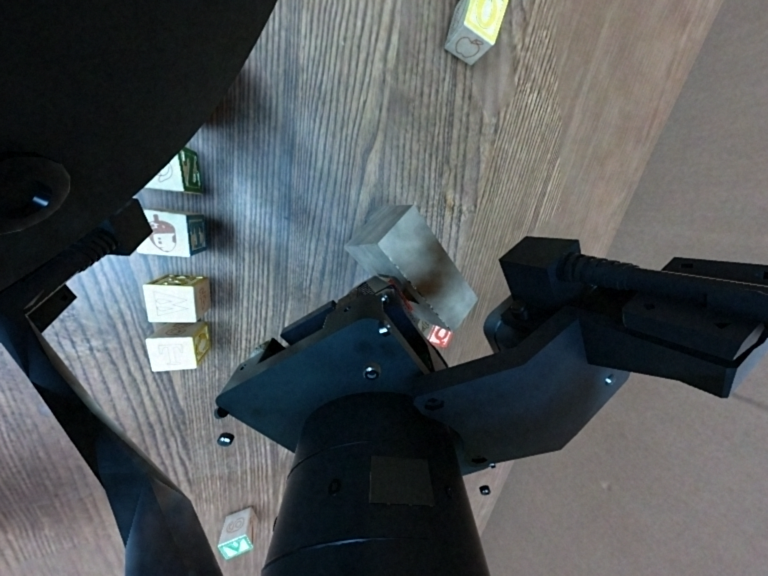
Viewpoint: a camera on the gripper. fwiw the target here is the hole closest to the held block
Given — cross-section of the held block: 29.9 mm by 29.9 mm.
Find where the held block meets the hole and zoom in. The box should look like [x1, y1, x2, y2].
[350, 230, 450, 330]
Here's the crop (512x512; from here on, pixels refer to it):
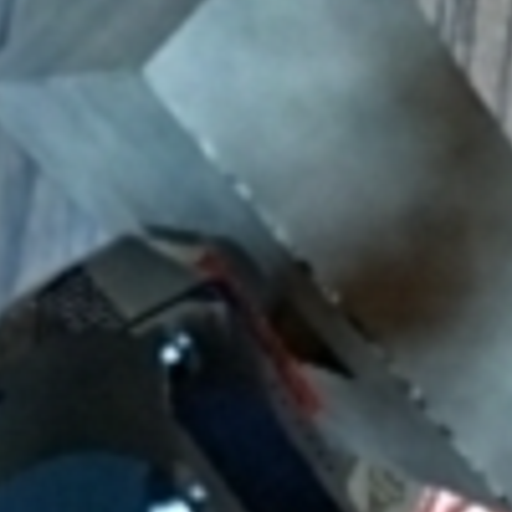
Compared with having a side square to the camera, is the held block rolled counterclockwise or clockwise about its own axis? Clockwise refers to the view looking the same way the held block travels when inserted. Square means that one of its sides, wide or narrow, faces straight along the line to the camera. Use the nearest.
Clockwise
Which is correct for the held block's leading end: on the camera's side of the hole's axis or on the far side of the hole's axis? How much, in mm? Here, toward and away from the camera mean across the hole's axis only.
Unclear from this view: probably between 15.0 mm to the camera's side and 2.0 mm to the camera's side. I'd look again from closer, or from another side.
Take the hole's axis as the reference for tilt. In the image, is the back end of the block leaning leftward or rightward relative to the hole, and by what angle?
Leftward, 7°
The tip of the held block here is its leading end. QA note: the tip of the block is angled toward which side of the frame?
Right
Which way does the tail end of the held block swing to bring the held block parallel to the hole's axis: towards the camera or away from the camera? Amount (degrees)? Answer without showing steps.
1° away
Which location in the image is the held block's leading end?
(227, 316)
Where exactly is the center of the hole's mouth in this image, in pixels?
(243, 298)
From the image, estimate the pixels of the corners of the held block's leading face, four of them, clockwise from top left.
(133, 234), (211, 244), (331, 408), (240, 374)
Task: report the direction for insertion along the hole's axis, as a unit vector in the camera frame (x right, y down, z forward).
[0.63, -0.74, 0.23]
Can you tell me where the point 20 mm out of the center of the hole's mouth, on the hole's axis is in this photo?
(159, 398)
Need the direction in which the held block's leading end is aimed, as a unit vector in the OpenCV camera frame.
[0.73, -0.65, 0.23]
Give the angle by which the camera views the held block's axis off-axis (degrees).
75
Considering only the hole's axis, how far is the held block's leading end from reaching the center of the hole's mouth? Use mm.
4.7 mm
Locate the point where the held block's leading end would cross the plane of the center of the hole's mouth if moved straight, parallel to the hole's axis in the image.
(246, 292)
